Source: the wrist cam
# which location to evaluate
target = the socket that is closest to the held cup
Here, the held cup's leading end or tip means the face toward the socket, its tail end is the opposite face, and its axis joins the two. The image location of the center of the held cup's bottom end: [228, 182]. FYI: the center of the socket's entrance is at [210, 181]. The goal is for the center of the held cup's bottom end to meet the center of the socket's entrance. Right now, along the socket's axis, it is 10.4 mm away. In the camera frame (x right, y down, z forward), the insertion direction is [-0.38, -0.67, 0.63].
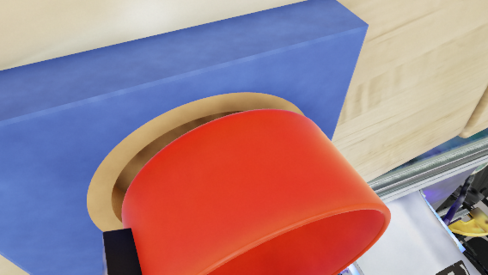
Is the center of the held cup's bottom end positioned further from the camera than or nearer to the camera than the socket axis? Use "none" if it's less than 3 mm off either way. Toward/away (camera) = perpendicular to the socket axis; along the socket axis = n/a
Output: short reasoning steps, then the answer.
Leading end at [228, 182], socket at [210, 181]
Gap along the axis ≈ 10.4 mm
Pushed straight in, it lands at [217, 159]
Its miss has a component of 17.0 px nearer to the camera
Scale that way ≈ 1.46 px/mm
Offset = 17.0 / 1.46 = 11.6 mm
Answer: nearer

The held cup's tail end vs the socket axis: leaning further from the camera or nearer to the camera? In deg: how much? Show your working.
If it were straight, the held cup would be seen about 60° from end-on
It's seen about 60° from end-on
Its tail end leans 60 - 60 = 0°
Answer: 0°

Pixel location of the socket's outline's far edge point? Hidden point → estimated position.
[228, 218]

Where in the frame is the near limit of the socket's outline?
[183, 124]

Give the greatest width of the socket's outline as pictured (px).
193 px

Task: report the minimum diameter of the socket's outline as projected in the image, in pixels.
103 px

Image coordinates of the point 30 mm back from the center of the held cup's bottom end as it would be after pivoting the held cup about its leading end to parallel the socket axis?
[267, 266]
